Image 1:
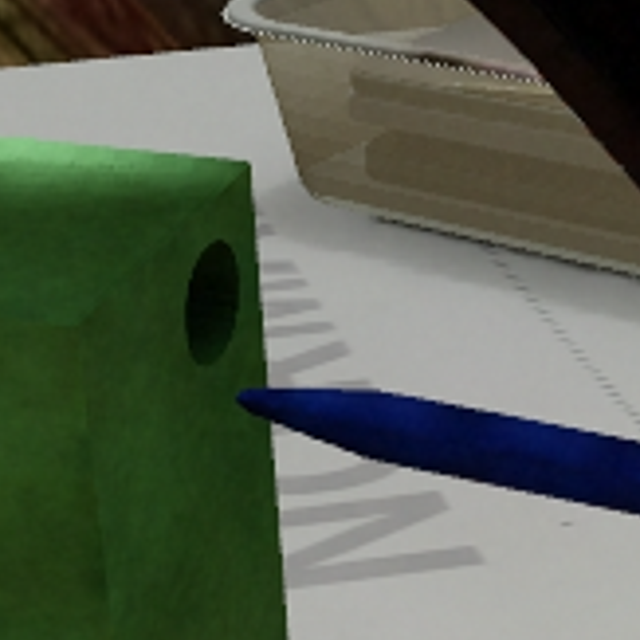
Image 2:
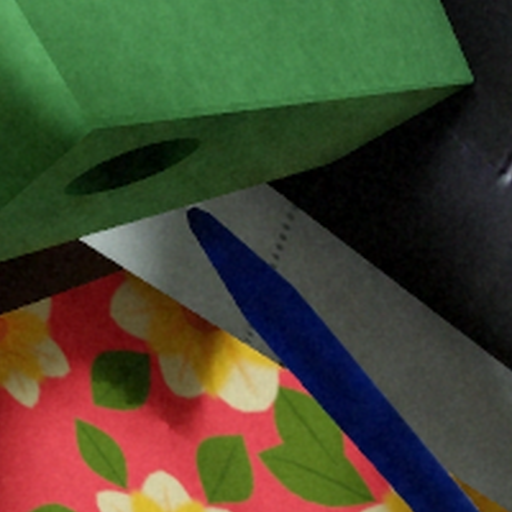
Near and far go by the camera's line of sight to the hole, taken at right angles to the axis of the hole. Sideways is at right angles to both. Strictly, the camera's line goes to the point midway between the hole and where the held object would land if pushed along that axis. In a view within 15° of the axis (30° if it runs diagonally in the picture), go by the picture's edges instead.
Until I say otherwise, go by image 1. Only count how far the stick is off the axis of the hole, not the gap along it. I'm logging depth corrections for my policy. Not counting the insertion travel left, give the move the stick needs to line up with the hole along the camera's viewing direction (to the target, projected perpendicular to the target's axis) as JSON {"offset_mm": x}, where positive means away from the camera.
{"offset_mm": 0.6}
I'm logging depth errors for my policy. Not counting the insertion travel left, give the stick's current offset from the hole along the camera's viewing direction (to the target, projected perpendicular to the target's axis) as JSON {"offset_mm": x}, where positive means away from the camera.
{"offset_mm": -0.6}
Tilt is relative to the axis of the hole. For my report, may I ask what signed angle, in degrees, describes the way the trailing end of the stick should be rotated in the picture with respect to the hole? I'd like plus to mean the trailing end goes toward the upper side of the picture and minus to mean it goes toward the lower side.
+3°
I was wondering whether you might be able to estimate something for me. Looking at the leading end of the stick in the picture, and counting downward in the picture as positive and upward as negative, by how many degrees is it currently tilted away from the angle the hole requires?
-3°
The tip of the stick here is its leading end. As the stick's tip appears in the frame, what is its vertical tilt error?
Tip tilted up
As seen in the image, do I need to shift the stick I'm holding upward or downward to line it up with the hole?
upward
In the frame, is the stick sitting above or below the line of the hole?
Below
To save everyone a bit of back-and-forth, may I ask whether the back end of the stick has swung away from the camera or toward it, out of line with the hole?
Away
